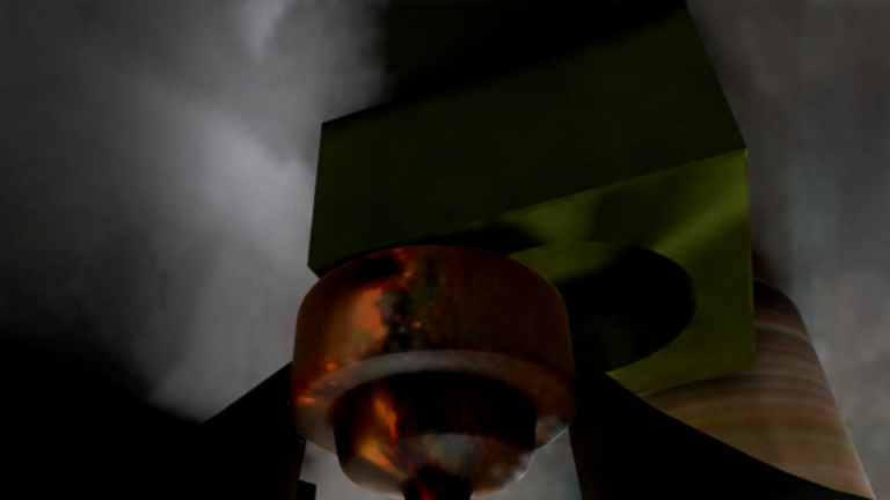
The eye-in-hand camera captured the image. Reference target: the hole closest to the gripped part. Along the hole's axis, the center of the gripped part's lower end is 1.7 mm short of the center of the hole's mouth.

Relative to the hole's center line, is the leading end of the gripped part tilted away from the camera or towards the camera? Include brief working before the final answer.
If it were straight, the gripped part would be seen about 60° from end-on
It's seen about 58° from end-on
Its tail end leans 60 - 58 = 2° towards the camera, so its leading end points away from the camera
So: away

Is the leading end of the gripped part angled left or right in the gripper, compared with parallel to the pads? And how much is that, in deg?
1° left

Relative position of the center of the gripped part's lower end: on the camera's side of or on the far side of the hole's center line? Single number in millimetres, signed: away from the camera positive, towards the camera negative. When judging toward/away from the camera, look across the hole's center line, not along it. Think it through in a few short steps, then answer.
Leading end at (432, 326), hole at (560, 322)
Gap along the axis ≈ 1.7 mm
Pushed straight in, it lands at (432, 320)
Its miss has a component of 13.7 px towards the camera
Scale that way ≈ 2.34 px/mm
Offset = 13.7 / 2.34 = 5.9 mm
So: -5.9

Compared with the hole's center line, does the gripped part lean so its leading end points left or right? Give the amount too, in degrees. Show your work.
Leading end at (432, 326)
30 mm back along its center line: (435, 463)
If it were straight, that would be at (436, 464)
The difference has a component of 1.3 px left
At about 5.3 px/mm, that's 1.3 / 5.3 = 0.2 mm
Its tail end leans asin(0.2 / 30) = 0° that way
So: 0°

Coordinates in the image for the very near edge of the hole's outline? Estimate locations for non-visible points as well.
(564, 242)

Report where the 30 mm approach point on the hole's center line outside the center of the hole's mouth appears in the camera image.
(582, 455)

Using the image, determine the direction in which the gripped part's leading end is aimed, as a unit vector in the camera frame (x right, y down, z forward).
[-0.03, -0.78, 0.62]

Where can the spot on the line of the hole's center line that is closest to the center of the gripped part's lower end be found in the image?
(561, 329)
